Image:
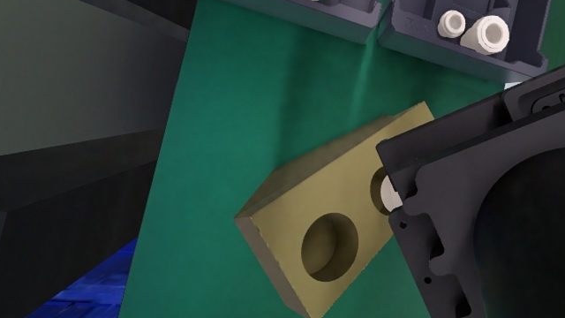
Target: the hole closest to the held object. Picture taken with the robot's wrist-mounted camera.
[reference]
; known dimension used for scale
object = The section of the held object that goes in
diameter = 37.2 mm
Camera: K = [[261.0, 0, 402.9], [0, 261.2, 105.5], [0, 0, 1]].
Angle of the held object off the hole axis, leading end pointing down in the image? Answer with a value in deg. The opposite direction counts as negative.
0
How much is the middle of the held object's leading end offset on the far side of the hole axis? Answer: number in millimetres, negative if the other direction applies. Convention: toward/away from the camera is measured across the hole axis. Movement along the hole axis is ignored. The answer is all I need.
-2
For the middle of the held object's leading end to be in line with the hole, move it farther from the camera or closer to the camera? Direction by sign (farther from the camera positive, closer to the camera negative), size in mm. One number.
2
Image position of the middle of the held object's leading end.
(396, 192)
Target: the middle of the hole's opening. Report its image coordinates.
(390, 189)
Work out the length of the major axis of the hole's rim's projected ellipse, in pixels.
51 px
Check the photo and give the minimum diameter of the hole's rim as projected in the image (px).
39 px
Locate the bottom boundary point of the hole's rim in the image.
(394, 215)
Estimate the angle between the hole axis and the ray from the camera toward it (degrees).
37°
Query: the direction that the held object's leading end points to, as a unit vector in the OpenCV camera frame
[-0.65, 0.33, 0.69]
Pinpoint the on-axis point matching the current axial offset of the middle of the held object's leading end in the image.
(397, 188)
